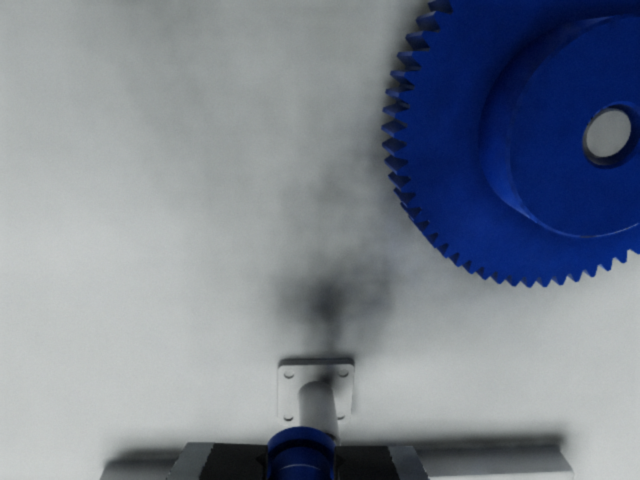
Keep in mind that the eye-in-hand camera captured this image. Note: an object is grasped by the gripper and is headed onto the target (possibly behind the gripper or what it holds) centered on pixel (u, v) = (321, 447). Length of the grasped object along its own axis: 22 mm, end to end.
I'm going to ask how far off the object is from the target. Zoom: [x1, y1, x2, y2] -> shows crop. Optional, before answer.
[240, 340, 380, 480]
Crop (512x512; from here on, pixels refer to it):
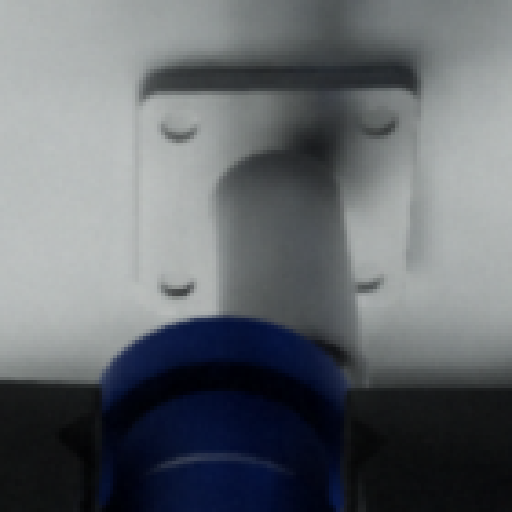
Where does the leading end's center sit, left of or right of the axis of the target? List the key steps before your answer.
Leading end at (223, 415), target at (296, 391)
Gap along the axis ≈ 1.4 mm
Pushed straight on, it lands at (222, 395)
Its miss has a component of 73.8 px left
Scale that way ≈ 18.19 px/mm
Offset = 73.8 / 18.19 = 4.1 mm
Answer: Left
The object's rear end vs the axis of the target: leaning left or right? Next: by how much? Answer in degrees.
4 degrees left
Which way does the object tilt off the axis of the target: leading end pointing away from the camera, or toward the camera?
Away
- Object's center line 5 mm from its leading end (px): (221, 492)
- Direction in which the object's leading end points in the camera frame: [-0.01, -0.35, 0.94]
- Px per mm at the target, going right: 18.1
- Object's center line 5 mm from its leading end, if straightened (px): (227, 494)
